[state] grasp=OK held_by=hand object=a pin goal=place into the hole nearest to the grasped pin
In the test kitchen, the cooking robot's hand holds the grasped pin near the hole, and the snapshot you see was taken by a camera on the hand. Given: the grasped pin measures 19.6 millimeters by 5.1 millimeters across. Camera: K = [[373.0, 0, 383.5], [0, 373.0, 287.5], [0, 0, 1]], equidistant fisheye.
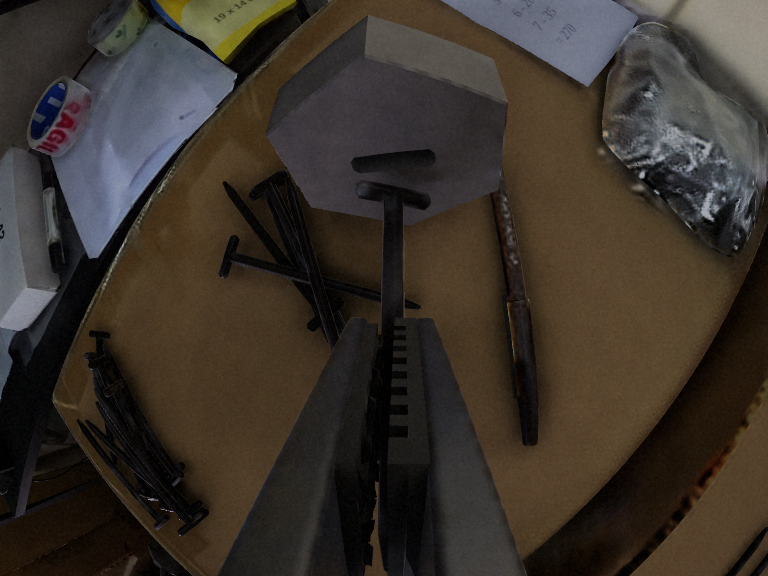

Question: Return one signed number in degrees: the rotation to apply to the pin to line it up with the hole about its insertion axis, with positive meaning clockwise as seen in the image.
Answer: -27.4

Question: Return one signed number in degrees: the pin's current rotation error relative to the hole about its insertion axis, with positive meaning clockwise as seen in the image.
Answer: 27.4

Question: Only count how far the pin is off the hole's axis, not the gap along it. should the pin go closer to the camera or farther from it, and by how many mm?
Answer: closer to the camera, 4.7 mm

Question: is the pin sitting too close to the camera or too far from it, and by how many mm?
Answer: too far from the camera, 4.7 mm

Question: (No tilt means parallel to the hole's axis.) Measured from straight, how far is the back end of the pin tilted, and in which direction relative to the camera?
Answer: 1.6°, away from the camera

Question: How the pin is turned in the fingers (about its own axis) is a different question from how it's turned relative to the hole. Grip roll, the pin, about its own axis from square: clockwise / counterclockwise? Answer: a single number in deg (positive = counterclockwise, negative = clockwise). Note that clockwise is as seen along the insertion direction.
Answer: -18.9

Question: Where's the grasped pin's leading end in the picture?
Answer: (393,187)

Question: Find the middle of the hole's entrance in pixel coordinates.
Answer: (393,161)

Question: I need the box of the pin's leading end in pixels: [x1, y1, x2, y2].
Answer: [353, 175, 432, 199]

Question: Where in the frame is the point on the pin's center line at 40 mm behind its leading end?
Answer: (392,344)

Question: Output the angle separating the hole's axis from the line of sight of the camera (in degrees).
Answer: 48.6 degrees

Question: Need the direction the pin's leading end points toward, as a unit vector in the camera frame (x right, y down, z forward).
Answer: [0.02, -0.94, 0.35]

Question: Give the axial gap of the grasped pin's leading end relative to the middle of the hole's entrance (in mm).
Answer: 4.8 mm

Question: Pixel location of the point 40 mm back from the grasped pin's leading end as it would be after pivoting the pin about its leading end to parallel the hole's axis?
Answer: (393,343)

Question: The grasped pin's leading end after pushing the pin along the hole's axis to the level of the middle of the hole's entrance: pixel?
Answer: (393,173)

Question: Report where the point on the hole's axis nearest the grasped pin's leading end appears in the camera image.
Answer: (393,175)

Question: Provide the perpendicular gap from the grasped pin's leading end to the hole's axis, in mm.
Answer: 4.7 mm
